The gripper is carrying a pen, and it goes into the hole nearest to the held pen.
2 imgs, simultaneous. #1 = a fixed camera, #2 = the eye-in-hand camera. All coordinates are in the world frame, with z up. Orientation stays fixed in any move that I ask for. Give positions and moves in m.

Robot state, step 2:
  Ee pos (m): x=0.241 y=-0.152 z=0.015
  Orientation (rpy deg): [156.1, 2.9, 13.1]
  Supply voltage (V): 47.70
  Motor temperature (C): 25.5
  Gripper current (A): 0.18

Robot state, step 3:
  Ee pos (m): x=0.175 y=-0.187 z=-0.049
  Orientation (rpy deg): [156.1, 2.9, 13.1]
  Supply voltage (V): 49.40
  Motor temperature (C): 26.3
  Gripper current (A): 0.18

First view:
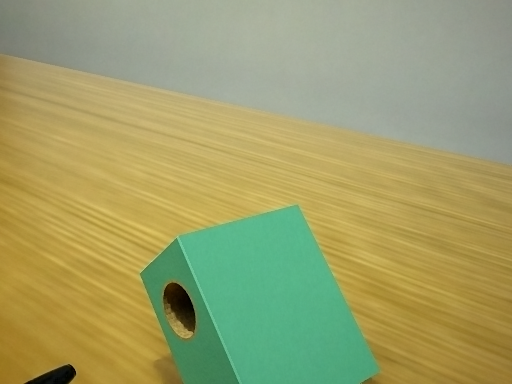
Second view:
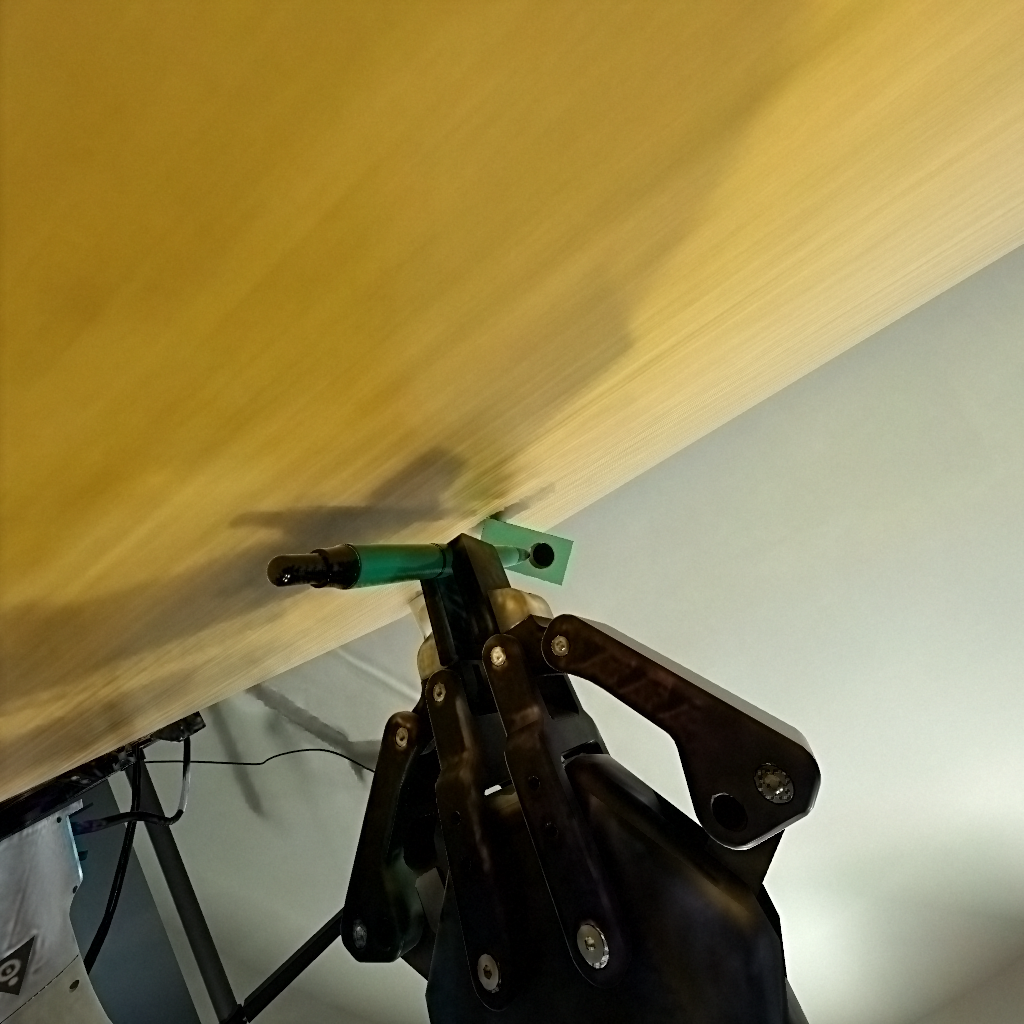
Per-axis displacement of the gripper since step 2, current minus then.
x=-0.066 y=-0.035 z=-0.064
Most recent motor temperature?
26.3 C
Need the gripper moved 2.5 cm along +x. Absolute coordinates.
x=0.200 y=-0.187 z=-0.049
